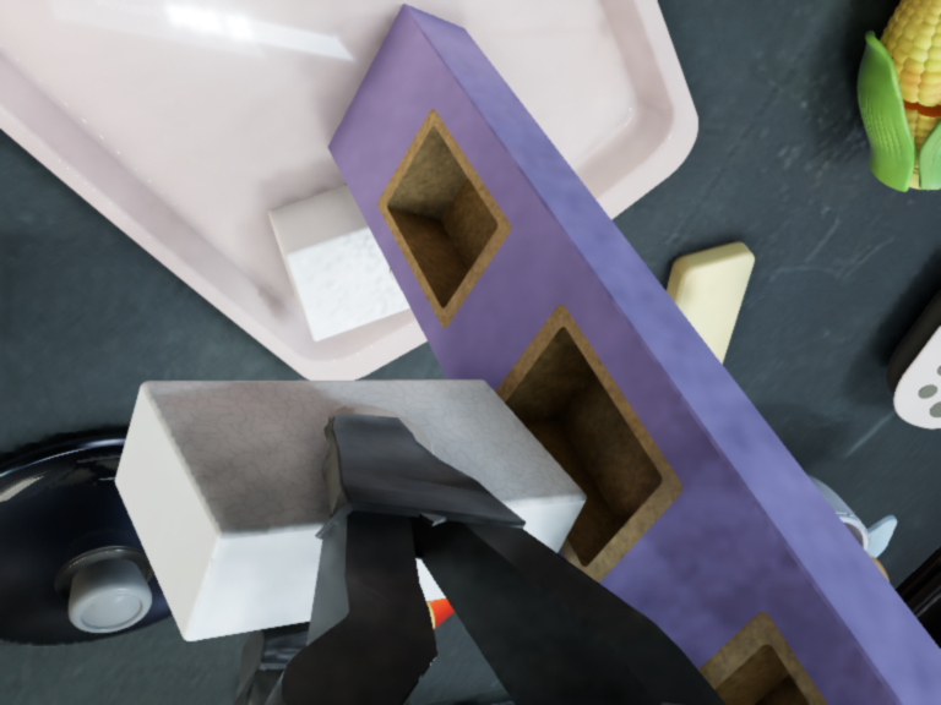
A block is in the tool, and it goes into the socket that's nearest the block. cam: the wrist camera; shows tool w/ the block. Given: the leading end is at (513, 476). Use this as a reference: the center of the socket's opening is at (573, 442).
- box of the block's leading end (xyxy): [447, 377, 591, 583]
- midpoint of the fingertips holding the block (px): (341, 474)
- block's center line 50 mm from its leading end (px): (283, 495)
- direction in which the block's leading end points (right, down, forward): [0.78, 0.01, 0.62]
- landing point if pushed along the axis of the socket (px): (525, 477)

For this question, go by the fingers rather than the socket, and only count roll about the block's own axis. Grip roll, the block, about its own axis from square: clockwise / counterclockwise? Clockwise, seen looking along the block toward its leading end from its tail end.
counterclockwise

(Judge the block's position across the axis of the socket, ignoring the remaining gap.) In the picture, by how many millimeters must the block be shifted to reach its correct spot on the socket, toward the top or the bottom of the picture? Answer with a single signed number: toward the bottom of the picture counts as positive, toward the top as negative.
-7.5 mm

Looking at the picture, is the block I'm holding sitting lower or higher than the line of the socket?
lower

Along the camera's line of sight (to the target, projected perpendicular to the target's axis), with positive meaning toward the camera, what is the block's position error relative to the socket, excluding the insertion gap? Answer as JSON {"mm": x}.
{"mm": -12.7}

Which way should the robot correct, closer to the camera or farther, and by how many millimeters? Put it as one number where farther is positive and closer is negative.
-12.7 mm

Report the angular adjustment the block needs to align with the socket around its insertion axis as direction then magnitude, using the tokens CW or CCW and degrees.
CW 9.1

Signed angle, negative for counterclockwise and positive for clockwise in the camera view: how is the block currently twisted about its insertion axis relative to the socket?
-9.1°
